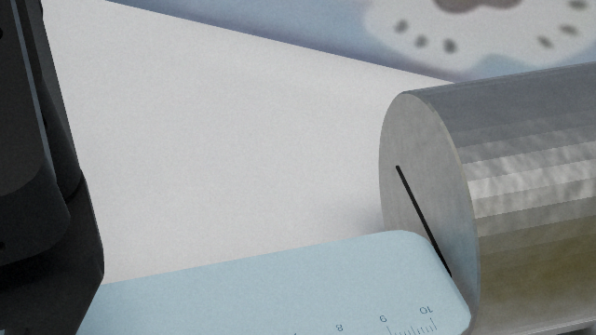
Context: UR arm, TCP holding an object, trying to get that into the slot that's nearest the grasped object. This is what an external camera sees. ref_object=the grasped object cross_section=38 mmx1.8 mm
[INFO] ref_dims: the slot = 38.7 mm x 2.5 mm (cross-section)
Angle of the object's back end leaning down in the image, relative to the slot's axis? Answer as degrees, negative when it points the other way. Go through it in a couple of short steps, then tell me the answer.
Leading end at (449, 274)
50 mm back along its center line: (237, 316)
If it were straight, that would be at (238, 315)
The difference has a component of 0.2 px down in the image
At about 4.58 px/mm, that's 0.2 / 4.58 = 0.0 mm
Its back end leans asin(0.0 / 50) = 0° that way
Answer: 0

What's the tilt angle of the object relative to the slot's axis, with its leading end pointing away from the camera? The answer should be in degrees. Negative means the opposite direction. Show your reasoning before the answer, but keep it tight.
If it were straight, the object would be seen about 70° from end-on
It's seen about 71° from end-on
Its back end leans 71 - 70 = 1° away from the camera, so its leading end points toward the camera
Answer: -1

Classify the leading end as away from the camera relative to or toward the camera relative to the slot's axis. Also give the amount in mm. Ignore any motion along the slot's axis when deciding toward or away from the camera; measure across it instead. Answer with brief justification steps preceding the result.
Leading end at (449, 274), slot at (423, 220)
Gap along the axis ≈ 1.2 mm
Pushed straight in, it lands at (454, 273)
Its miss has a component of 20.4 px toward the camera
Scale that way ≈ 1.46 px/mm
Offset = 20.4 / 1.46 = 14.0 mm
Answer: 14.0 mm toward

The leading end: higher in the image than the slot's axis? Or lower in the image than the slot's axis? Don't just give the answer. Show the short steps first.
Leading end at (449, 274), slot at (423, 220)
Gap along the axis ≈ 1.2 mm
Pushed straight in, it lands at (454, 273)
Its miss has a component of 57.3 px down in the image
Scale that way ≈ 4.27 px/mm
Offset = 57.3 / 4.27 = 13.4 mm
Answer: Lower

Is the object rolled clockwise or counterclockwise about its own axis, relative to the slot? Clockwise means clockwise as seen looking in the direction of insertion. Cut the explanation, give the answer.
Counterclockwise
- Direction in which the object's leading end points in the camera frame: [0.96, -0.17, 0.23]
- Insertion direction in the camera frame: [0.95, -0.16, 0.25]
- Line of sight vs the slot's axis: 70°
